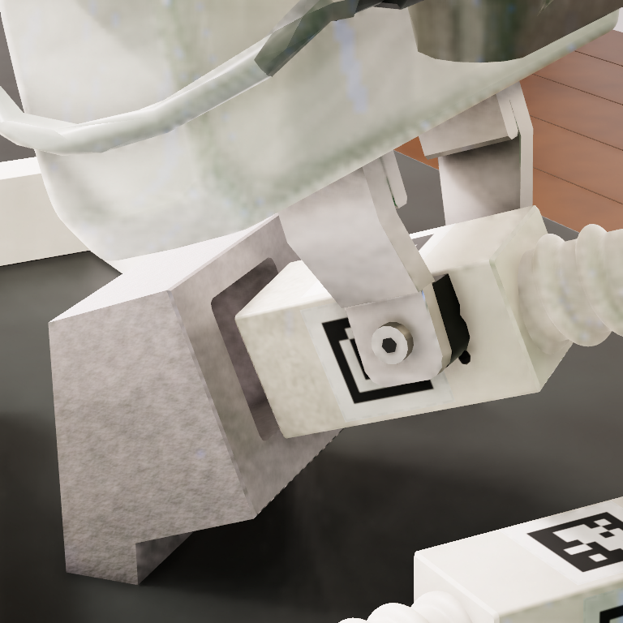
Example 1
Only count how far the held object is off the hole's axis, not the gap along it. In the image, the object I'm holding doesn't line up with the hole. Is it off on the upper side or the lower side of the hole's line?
lower

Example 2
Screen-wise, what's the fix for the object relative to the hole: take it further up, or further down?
Take it further up on the screen.

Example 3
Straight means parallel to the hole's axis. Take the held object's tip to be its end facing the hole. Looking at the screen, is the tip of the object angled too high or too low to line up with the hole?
Too high

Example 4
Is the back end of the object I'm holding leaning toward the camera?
Yes.

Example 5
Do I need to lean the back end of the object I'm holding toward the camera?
No.

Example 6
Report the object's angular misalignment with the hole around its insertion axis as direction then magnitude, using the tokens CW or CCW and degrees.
CCW 5.3

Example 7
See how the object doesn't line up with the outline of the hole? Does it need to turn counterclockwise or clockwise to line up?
clockwise

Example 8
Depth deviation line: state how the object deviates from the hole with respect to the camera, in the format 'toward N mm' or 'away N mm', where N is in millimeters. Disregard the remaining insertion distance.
away 2.3 mm

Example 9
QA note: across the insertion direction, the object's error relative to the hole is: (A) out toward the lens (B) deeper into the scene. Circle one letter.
B

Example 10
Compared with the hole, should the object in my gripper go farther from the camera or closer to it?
It should go closer to the camera.

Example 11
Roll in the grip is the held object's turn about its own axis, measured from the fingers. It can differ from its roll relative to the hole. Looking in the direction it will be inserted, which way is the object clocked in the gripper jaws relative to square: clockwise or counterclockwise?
Counterclockwise

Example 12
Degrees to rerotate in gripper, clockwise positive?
+7.6°
